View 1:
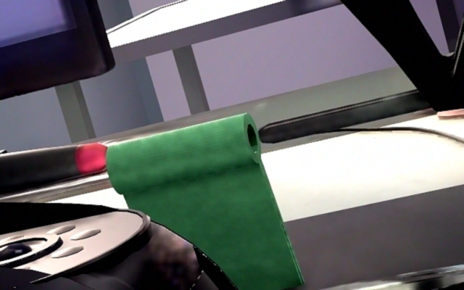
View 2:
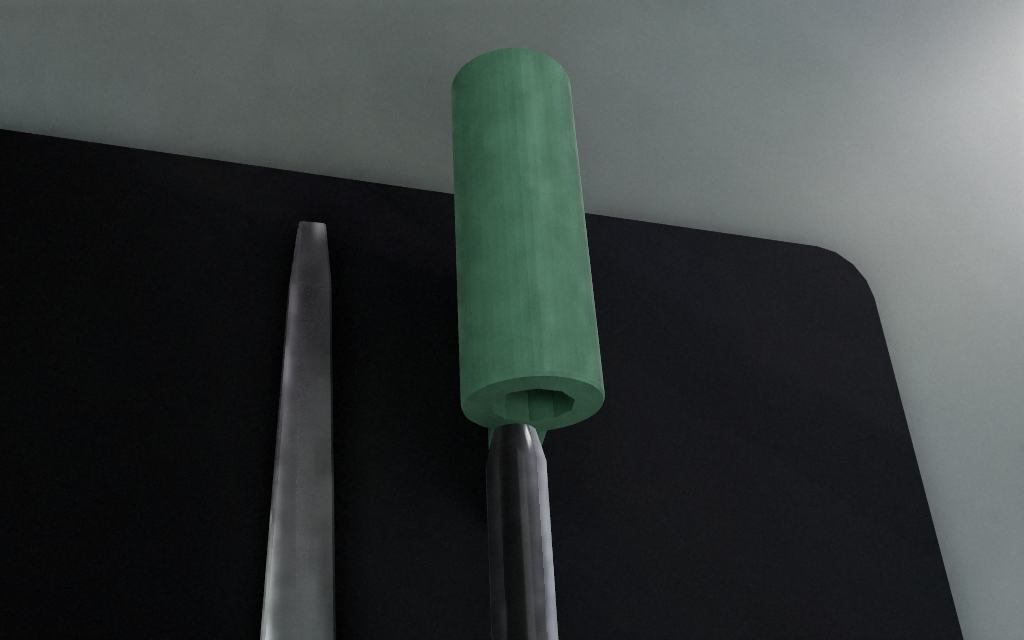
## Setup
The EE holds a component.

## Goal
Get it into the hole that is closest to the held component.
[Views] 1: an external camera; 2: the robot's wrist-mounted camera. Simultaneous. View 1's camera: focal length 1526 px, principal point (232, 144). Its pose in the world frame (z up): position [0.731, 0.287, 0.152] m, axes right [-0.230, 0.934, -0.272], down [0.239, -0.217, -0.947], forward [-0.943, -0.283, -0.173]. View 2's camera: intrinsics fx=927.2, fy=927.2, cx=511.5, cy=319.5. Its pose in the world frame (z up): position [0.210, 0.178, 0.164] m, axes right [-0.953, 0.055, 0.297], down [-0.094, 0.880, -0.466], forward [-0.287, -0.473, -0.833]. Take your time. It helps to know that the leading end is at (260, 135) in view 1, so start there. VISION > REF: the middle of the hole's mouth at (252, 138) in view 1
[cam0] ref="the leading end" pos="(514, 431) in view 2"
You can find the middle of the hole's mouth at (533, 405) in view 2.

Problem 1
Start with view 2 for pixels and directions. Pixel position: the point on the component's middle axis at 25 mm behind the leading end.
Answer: (523, 620)
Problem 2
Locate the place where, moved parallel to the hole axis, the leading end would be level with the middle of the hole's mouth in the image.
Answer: (512, 401)
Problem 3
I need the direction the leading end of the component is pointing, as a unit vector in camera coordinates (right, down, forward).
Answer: [-0.05, -0.88, 0.47]
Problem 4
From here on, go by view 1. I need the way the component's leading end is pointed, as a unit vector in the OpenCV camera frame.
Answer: [-0.93, 0.21, 0.29]
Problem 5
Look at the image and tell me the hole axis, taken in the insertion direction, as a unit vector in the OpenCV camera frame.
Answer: [-0.93, 0.22, 0.28]
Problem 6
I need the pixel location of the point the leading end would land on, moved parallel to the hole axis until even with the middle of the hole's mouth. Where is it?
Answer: (250, 138)
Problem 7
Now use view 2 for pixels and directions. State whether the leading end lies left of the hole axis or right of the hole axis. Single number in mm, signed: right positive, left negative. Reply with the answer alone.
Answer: -3
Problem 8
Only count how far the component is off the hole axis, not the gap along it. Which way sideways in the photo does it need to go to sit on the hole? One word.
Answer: right
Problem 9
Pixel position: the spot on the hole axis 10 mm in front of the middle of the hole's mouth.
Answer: (537, 473)
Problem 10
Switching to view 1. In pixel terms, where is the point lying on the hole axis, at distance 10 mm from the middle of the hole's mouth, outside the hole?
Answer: (276, 132)
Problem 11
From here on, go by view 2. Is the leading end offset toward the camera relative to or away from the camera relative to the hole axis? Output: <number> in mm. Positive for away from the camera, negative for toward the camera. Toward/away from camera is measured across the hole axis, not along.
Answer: -2
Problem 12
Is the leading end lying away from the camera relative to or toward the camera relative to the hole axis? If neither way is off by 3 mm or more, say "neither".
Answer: neither
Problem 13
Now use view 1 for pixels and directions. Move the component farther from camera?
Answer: Yes
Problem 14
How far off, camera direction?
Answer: 3 mm too close to the camera.
